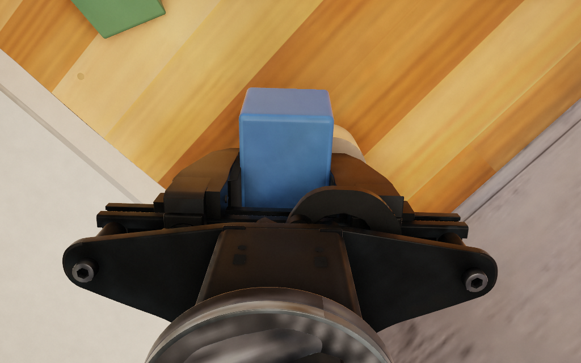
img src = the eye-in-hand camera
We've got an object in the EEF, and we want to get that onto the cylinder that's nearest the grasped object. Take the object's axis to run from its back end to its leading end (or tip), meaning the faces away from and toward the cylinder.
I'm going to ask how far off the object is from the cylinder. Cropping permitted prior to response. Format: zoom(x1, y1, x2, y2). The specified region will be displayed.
zoom(150, 50, 460, 360)
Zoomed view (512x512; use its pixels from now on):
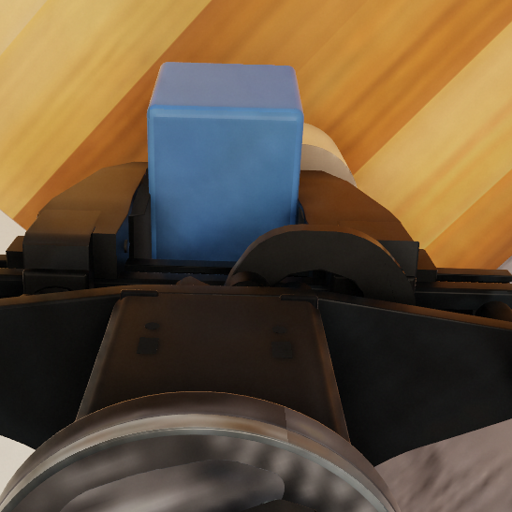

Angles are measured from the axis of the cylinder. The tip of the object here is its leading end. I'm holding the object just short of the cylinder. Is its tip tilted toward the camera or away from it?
Toward the camera.

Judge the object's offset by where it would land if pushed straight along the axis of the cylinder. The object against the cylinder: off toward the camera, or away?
toward the camera

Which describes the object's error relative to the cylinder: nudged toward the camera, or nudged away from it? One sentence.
It's nudged toward the camera.
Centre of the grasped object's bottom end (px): (224, 190)
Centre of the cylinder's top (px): (298, 203)
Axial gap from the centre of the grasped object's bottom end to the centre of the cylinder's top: 5.8 mm
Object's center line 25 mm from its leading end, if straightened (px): (221, 223)
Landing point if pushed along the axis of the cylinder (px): (225, 184)
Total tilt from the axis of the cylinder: 10°
